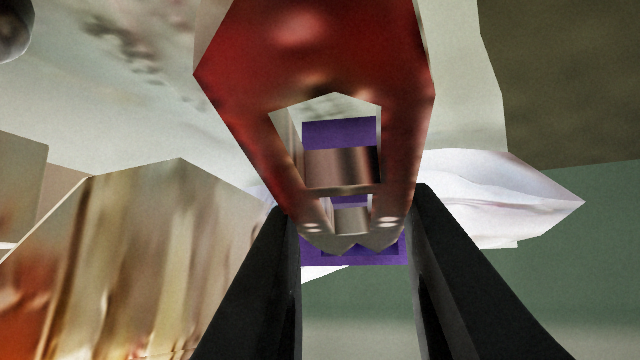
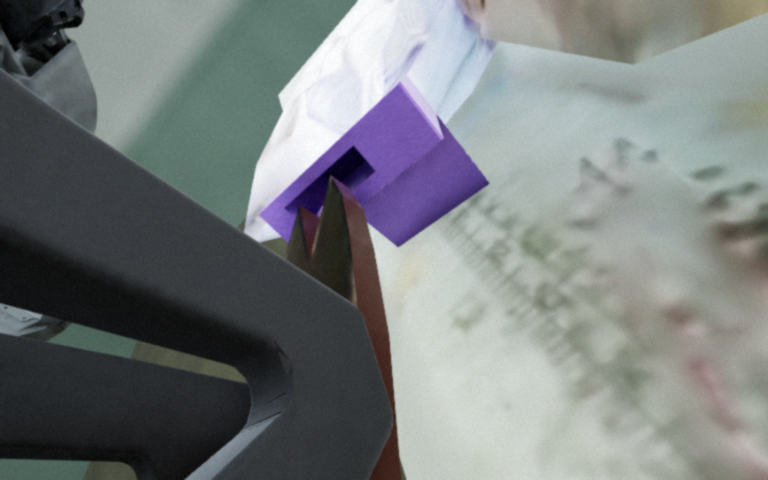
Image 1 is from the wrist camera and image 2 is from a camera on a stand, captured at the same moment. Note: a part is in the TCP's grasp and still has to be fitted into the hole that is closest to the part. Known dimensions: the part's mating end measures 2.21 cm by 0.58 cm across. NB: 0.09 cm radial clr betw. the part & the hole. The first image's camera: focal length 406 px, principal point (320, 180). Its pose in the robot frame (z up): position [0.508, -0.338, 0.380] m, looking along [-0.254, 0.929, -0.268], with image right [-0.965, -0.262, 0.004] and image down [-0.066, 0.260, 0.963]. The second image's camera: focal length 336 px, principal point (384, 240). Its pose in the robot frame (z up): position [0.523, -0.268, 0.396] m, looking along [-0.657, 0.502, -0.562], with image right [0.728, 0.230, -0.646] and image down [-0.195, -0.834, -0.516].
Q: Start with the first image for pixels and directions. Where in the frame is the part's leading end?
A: (357, 245)
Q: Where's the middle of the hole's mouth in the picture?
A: (358, 243)
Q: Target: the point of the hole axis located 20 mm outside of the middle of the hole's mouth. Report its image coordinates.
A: (351, 259)
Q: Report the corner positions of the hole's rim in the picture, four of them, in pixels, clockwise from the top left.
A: (319, 232), (397, 229), (398, 254), (321, 256)
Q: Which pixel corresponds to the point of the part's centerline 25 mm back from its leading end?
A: (354, 227)
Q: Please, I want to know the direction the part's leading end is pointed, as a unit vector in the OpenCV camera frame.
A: [0.12, 0.32, 0.94]
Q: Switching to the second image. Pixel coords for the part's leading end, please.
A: (324, 196)
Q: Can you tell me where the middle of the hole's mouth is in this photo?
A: (328, 190)
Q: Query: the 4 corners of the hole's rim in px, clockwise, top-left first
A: (284, 208), (353, 145), (375, 171), (306, 229)
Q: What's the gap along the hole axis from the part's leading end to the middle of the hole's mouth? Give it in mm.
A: 4 mm
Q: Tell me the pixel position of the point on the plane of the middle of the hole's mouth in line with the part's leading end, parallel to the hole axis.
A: (328, 191)
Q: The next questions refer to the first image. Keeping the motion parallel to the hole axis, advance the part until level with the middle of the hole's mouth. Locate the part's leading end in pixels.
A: (358, 242)
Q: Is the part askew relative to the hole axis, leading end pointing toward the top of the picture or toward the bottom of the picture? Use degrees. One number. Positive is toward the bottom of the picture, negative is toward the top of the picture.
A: 21.9
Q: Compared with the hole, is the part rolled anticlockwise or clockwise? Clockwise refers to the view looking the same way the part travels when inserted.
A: Anticlockwise
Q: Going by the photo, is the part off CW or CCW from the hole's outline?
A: It's off 2.5° CCW.
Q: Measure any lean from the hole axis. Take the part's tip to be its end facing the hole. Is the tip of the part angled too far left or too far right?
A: Too far left
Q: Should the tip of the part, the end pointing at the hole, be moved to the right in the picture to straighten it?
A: Yes
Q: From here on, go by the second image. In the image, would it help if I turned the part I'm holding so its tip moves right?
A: Yes
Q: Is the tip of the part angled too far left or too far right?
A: Too far left
